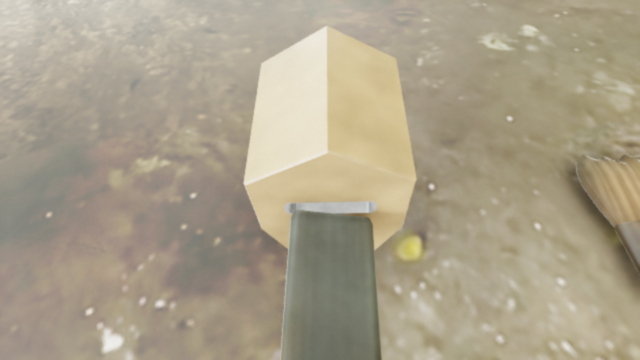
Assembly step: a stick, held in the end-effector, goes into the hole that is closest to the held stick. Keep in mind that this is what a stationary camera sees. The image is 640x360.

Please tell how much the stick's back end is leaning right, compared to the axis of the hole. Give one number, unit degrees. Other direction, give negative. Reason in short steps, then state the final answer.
Leading end at [331, 216]
20 mm back along its center line: [331, 287]
If it were straight, that would be at [332, 287]
The difference has a component of 1.1 px left
At about 4.04 px/mm, that's 1.1 / 4.04 = 0.3 mm
Its back end leans asin(0.3 / 20) = 1° that way, so its leading end points right
Answer: -1

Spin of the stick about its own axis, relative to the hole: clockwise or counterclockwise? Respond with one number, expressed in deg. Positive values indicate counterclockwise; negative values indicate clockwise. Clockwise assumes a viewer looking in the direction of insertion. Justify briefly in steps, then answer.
Across its leading end, its midline runs from [291, 212] to [371, 220]
Matched to the hole, that would run from [291, 216] to [372, 216]
So it's rolled about 13° clockwise
Answer: -13

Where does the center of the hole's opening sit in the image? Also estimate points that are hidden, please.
[330, 208]

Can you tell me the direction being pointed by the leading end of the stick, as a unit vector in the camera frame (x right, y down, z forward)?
[0.02, -0.83, 0.56]

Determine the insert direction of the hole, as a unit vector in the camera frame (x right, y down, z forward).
[0.01, -0.83, 0.56]

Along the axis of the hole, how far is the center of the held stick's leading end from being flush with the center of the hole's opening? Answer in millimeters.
2.7 mm

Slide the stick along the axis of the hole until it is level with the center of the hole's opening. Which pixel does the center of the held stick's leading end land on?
[331, 208]

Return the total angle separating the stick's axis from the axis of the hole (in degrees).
1
